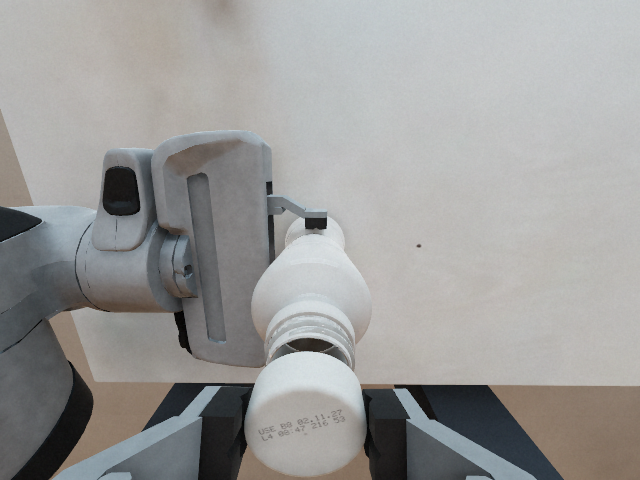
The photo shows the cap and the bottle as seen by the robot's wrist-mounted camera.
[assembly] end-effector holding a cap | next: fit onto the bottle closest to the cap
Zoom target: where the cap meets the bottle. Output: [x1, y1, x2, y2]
[210, 270, 410, 470]
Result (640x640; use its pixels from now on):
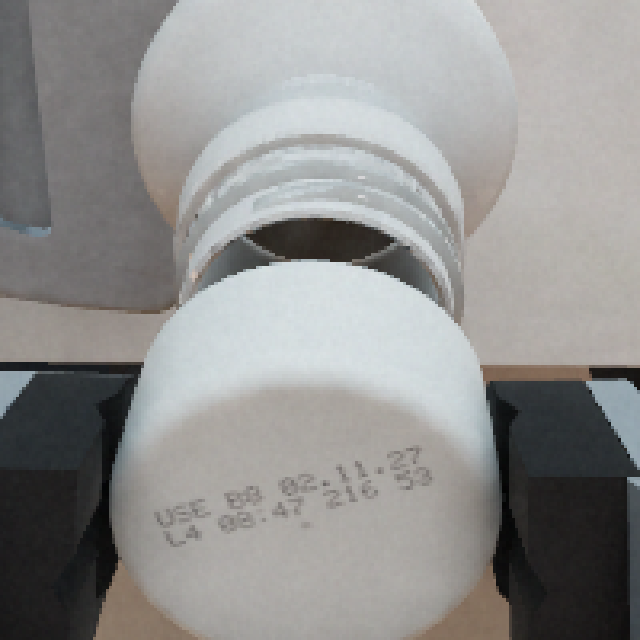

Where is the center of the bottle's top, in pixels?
[316, 325]

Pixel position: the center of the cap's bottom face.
[312, 403]

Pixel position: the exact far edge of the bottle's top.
[311, 430]

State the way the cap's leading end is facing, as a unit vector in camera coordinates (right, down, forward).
[0.00, -0.24, 0.97]

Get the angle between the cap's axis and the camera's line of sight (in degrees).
49 degrees

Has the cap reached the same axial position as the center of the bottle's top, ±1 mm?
No

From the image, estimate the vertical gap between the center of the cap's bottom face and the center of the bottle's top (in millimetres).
6.4 mm

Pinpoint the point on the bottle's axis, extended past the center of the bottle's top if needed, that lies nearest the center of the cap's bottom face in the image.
[314, 374]

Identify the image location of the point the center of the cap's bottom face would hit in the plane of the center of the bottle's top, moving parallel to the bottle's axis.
[314, 352]

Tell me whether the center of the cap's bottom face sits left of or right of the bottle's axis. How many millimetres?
Left, 0.1 mm

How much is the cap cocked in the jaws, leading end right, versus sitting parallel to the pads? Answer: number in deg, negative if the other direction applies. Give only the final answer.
0

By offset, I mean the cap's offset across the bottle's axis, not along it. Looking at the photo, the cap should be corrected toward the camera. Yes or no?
Yes

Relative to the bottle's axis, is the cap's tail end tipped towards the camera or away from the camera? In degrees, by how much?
Towards, 2 degrees

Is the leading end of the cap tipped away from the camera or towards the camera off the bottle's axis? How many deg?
Away, 2 degrees
